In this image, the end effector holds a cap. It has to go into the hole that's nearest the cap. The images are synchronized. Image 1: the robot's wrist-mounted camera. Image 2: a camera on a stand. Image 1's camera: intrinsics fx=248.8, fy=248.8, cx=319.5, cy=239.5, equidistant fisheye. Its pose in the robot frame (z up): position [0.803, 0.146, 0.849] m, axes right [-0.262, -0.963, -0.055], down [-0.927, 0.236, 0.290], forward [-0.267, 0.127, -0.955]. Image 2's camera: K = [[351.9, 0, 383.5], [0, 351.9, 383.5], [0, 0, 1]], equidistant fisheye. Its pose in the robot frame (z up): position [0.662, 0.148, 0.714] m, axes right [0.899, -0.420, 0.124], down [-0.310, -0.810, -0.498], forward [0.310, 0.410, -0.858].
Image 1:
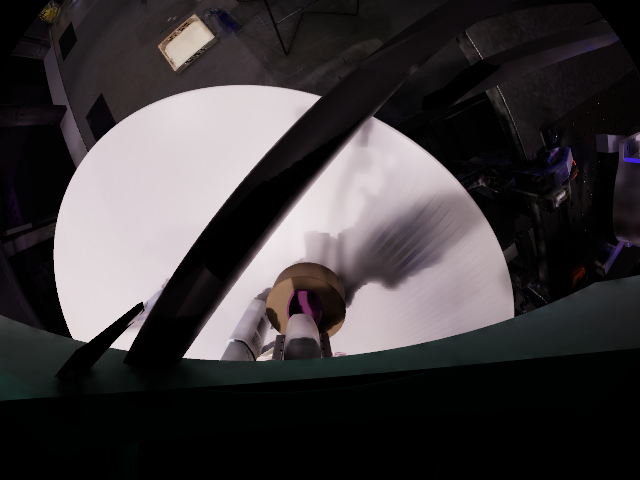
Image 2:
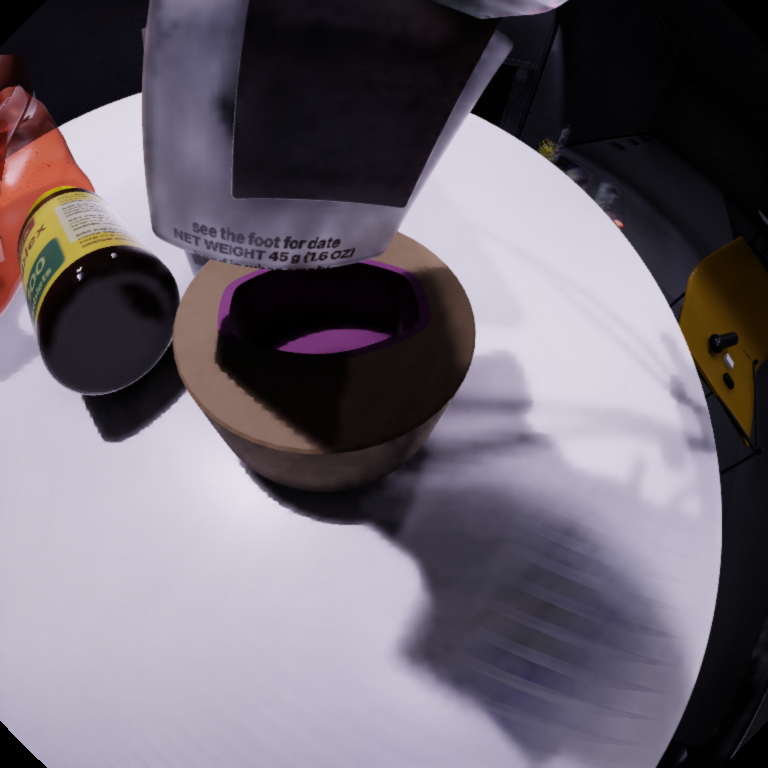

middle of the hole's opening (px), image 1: (305, 312)
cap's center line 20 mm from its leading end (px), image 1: (302, 348)
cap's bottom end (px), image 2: (273, 211)
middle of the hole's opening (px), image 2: (323, 300)
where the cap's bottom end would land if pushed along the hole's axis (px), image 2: (284, 302)
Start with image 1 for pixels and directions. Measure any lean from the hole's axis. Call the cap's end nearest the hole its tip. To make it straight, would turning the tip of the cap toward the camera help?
Yes
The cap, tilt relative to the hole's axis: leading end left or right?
left
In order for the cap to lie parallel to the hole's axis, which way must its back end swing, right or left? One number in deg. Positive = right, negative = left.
-6
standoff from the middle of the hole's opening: 26 mm
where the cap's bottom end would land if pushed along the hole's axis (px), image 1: (304, 321)
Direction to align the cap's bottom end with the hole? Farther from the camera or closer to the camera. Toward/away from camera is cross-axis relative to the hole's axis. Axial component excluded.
closer
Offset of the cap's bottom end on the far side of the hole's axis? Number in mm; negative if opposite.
10
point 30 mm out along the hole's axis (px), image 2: (324, 193)
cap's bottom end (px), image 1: (301, 337)
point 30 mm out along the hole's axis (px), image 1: (301, 331)
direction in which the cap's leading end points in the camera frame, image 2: [-0.37, 0.37, 0.85]
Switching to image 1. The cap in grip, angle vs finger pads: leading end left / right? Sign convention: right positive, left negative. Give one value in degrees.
-2
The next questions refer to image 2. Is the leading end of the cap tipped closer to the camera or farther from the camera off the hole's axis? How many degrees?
9° farther
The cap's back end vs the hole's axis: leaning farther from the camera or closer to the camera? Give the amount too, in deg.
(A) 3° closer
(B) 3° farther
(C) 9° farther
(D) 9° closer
D
